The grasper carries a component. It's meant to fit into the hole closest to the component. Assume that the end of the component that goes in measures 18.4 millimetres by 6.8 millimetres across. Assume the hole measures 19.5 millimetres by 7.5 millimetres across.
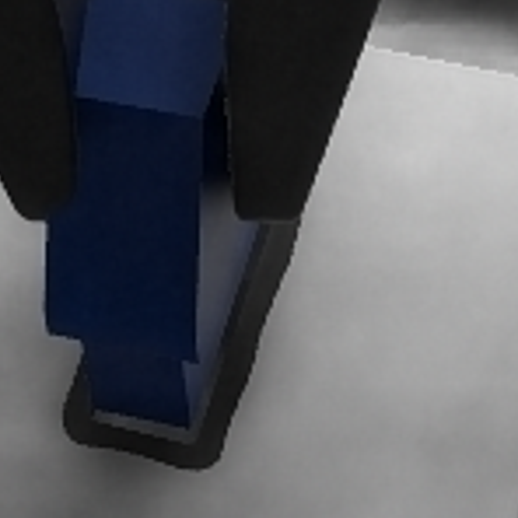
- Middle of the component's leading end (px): (179, 307)
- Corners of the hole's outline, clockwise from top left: (174, 184), (278, 207), (195, 446), (86, 419)
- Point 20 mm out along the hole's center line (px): (163, 138)
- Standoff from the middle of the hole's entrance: 0.8 mm
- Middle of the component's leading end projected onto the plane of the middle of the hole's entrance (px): (180, 314)
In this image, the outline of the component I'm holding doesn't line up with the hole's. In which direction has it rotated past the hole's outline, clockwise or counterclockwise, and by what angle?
Counterclockwise, 1.5°.
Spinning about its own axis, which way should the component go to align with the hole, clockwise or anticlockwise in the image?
It should go clockwise.
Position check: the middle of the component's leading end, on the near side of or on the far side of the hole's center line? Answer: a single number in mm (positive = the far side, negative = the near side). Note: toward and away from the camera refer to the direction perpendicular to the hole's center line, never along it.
-0.2
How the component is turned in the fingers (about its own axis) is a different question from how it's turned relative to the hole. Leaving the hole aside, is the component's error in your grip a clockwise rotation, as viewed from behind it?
Yes
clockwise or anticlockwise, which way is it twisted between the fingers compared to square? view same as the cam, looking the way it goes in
clockwise
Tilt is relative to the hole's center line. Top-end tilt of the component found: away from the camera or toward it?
The top end is tilted 4.1° away from the camera.
